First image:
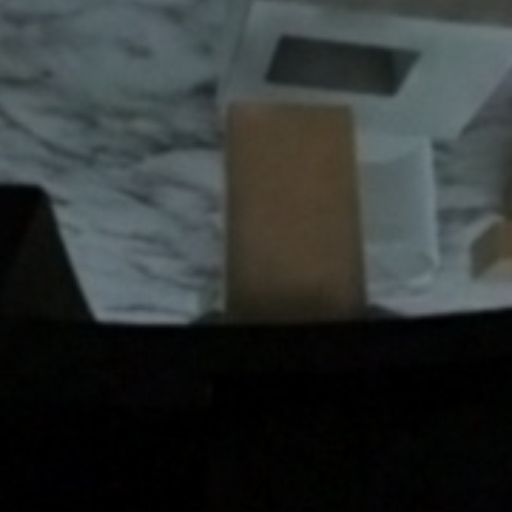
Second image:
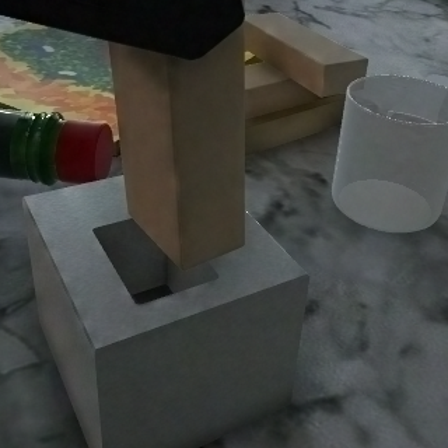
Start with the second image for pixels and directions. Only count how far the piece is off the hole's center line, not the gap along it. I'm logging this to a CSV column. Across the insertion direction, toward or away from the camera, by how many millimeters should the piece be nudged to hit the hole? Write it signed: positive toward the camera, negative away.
-8.6
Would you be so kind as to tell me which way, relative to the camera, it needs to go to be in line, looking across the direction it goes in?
Away from the camera
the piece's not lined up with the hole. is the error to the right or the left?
to the right
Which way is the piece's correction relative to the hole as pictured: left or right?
Left
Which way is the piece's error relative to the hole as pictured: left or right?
Right
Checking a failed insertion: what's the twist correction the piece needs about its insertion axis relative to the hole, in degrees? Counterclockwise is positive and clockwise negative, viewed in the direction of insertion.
-5°
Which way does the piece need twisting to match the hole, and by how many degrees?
Clockwise, 5°
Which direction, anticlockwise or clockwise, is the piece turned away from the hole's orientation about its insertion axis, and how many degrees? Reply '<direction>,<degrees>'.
anticlockwise,5
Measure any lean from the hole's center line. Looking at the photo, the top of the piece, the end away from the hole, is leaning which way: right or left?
left
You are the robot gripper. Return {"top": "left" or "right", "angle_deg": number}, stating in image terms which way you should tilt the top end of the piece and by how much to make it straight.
{"top": "right", "angle_deg": 4}
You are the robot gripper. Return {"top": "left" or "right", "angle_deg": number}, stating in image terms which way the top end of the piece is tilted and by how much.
{"top": "left", "angle_deg": 4}
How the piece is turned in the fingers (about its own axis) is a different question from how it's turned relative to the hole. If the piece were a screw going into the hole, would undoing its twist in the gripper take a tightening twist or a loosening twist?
It would take a loosening twist of 7 degrees.
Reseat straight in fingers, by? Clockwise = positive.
-7°
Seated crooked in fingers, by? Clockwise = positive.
+7°
